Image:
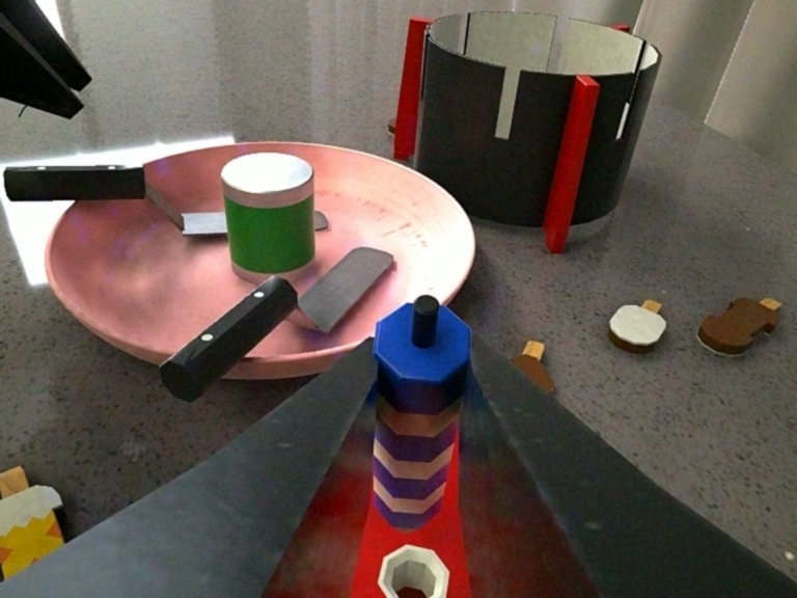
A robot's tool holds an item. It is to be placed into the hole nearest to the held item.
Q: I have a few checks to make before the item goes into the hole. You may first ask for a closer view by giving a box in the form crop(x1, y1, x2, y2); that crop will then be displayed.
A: crop(290, 328, 560, 598)
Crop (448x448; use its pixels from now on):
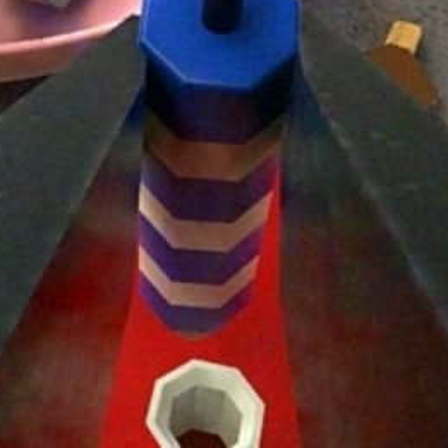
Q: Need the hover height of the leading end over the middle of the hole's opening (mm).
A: 14.1 mm
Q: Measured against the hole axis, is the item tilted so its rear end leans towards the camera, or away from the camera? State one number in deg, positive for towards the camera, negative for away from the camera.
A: 14.7
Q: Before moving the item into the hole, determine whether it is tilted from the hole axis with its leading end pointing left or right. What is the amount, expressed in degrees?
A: 0.0°
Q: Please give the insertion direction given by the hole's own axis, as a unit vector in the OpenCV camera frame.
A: [-0.06, 0.80, 0.59]
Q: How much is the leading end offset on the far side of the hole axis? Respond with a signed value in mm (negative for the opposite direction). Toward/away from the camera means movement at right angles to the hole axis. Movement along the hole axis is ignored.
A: 3.8
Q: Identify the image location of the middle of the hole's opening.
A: (206, 414)
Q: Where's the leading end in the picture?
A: (191, 315)
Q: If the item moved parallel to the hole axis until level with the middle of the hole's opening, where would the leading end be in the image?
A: (184, 381)
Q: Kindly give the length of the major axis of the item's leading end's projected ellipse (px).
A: 55 px
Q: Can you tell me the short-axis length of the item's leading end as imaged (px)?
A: 54 px
